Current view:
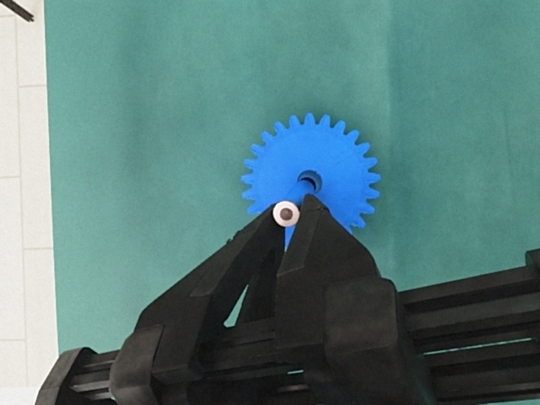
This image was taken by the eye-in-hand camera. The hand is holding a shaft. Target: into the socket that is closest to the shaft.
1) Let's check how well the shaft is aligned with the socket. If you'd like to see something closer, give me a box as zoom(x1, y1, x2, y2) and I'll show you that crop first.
zoom(240, 140, 340, 240)
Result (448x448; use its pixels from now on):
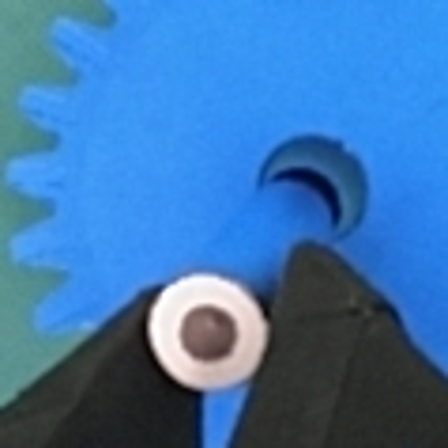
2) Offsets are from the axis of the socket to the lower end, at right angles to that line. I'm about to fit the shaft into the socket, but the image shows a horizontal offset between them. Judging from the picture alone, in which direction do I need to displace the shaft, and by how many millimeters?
Right, 4 mm.
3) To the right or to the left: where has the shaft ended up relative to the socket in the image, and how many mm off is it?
To the left, 4 mm
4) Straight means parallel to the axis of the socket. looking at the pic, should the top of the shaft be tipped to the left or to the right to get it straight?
right
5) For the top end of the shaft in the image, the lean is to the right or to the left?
left
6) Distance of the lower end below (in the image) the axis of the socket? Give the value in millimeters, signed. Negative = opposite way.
5
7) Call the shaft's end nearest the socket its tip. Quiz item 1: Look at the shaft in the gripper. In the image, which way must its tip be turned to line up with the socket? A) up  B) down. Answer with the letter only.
B
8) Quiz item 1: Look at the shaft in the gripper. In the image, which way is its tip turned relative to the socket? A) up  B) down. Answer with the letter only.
A
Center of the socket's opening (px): (313, 190)
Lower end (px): (286, 226)
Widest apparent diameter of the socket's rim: 105 px
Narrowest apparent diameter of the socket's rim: 103 px
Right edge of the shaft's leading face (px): (334, 228)
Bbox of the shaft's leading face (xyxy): [240, 179, 333, 272]
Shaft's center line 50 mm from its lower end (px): (208, 333)
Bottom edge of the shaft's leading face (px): (288, 272)
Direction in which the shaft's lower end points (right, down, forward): [0.24, -0.24, 0.94]
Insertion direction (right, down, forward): [0.07, 0.01, 1.00]
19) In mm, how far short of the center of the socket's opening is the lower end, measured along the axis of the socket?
Can't tell exactly from nearly end-on: roughly 0 to 20 mm. A side view would settle it.
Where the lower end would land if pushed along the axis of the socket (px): (285, 228)
